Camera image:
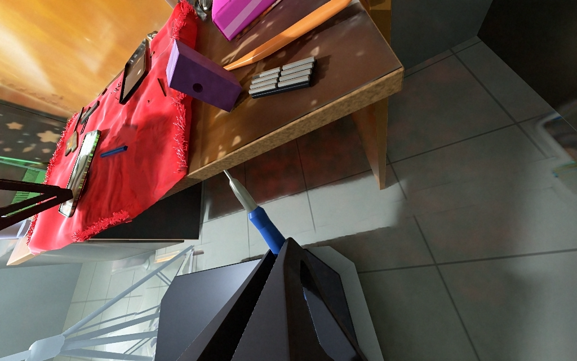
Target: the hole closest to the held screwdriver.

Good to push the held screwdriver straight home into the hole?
No. Tilt the held screwdriver's tail end 17.0° left and 34.3° to the near side, pivoting on its leading end. Then slide it straight in.
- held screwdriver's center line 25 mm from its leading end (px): (251, 206)
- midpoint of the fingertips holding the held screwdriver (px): (286, 248)
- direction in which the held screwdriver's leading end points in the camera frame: [-0.55, -0.82, -0.13]
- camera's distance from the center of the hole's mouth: 17.6 cm
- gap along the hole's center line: 93.7 mm
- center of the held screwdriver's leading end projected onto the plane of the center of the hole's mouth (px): (197, 87)
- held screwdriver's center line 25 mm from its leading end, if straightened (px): (237, 207)
